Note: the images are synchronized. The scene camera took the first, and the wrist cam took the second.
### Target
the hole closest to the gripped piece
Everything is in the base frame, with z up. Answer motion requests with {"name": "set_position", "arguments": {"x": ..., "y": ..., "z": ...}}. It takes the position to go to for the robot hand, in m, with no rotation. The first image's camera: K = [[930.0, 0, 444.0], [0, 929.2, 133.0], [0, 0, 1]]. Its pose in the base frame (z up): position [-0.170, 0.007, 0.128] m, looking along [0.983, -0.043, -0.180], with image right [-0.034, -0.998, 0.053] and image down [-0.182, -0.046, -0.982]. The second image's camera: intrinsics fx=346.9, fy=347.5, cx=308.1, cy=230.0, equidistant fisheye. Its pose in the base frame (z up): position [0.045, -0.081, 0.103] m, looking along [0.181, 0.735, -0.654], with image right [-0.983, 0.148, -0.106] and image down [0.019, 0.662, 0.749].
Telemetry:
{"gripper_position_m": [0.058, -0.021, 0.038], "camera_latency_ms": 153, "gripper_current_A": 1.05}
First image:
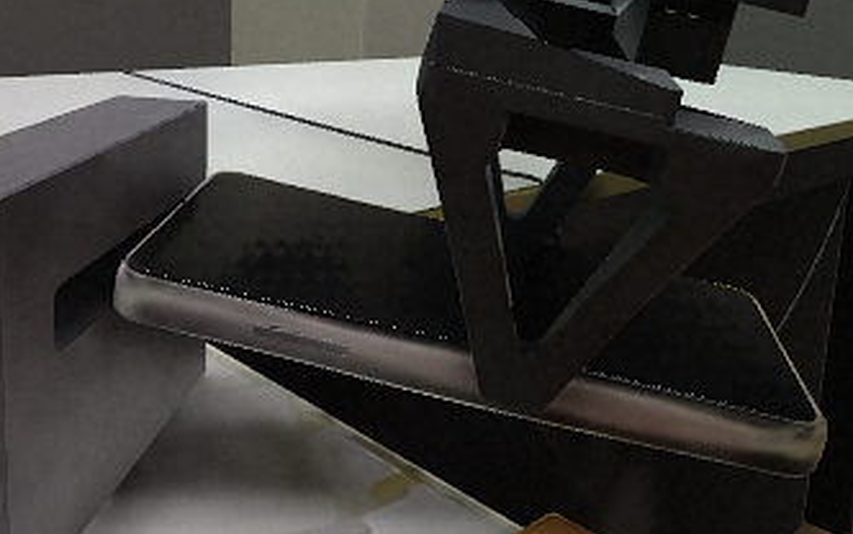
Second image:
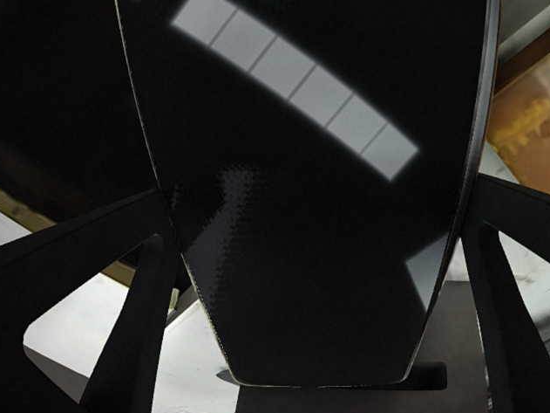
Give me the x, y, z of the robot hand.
[0.058, -0.021, 0.038]
